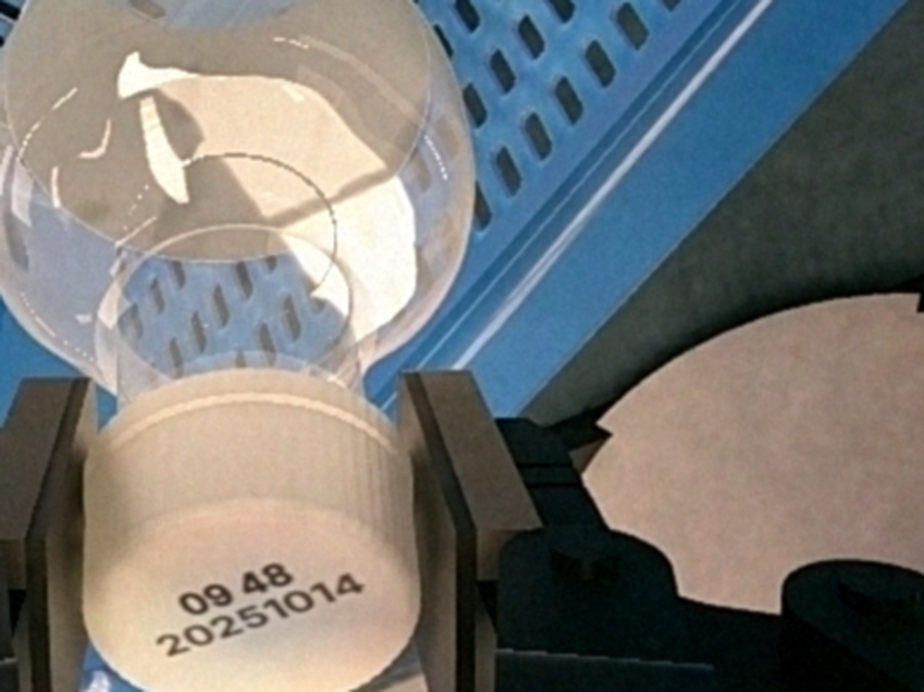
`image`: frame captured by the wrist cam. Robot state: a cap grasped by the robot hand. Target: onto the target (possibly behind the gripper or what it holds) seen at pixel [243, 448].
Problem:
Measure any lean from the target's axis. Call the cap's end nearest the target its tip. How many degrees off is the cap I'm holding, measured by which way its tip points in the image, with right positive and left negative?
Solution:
2°
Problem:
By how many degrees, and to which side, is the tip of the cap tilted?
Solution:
2° to the right
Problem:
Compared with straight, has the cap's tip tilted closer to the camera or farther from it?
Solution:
Closer to the camera.
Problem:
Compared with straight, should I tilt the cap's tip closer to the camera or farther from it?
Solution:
Farther from the camera.
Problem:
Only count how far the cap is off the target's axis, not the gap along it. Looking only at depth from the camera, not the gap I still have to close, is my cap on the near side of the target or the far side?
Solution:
It's on the near side.
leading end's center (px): (247,482)
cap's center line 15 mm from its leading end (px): (252,622)
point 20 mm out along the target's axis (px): (255,615)
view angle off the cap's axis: 50 degrees
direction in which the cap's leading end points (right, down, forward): [-0.02, -0.57, 0.82]
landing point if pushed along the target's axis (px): (243,429)
